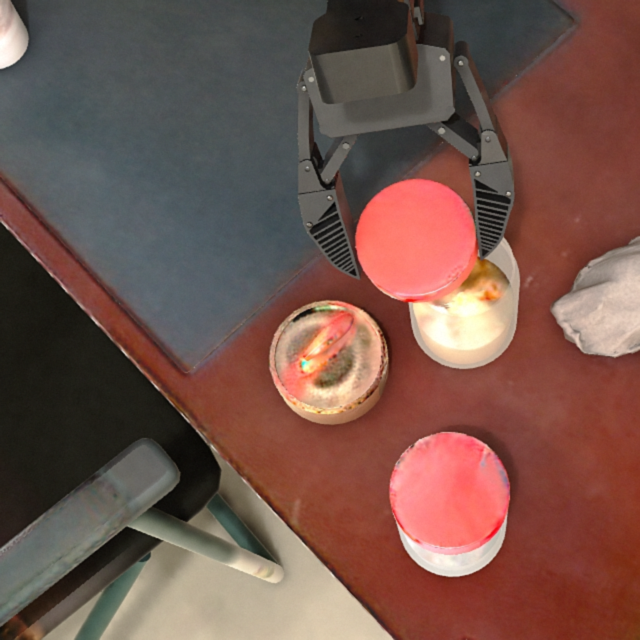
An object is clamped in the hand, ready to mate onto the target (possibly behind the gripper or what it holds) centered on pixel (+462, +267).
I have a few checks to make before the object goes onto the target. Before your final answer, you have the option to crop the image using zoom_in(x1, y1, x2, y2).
zoom_in(250, 150, 530, 430)
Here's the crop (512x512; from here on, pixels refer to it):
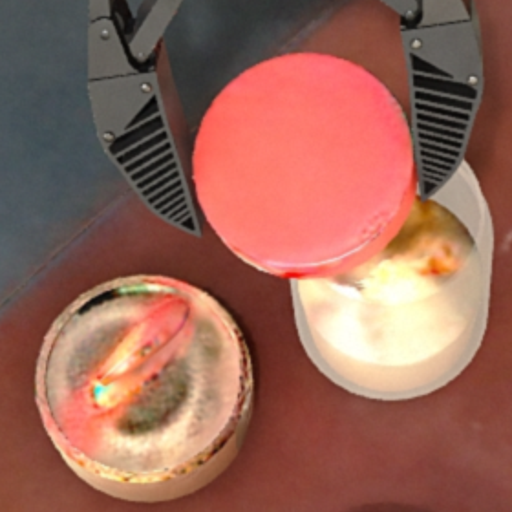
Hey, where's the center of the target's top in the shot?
(388, 214)
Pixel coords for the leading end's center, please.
(308, 171)
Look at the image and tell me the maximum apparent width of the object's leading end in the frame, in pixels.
222
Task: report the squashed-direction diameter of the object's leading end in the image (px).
211
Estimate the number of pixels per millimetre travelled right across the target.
3.0
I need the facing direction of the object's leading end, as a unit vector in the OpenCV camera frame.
[0.19, 0.19, 0.96]
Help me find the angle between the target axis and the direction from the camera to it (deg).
20
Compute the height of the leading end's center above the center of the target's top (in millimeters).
32
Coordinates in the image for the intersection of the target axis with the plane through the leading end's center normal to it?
(387, 180)
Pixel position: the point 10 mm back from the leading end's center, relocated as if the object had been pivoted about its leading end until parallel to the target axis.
(307, 160)
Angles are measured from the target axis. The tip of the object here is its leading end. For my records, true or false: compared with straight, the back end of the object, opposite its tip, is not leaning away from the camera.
True
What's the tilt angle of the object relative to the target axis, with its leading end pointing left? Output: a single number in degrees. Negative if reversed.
-6
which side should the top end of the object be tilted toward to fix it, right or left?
right
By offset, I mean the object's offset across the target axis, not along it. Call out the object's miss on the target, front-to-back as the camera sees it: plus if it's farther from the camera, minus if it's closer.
+5 mm
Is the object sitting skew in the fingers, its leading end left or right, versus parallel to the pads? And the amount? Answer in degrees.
0°
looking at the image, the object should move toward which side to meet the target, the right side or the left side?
the right side
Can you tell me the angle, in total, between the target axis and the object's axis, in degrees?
9
